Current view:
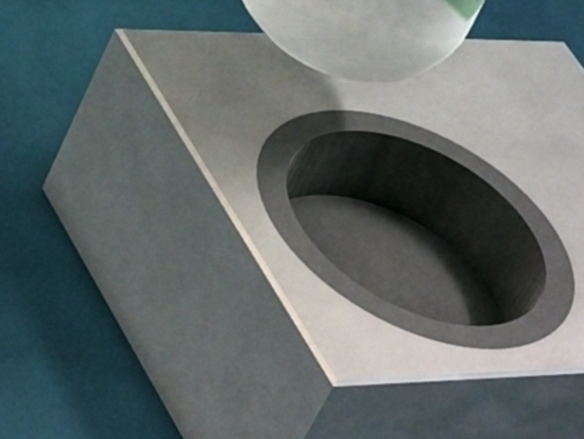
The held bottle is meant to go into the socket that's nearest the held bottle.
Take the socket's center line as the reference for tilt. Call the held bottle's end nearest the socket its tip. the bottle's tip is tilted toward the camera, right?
yes
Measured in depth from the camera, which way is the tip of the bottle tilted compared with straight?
Toward the camera
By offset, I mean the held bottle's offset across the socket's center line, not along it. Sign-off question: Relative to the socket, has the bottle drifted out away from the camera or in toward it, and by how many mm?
Out away from the camera, 13 mm
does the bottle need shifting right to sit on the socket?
yes
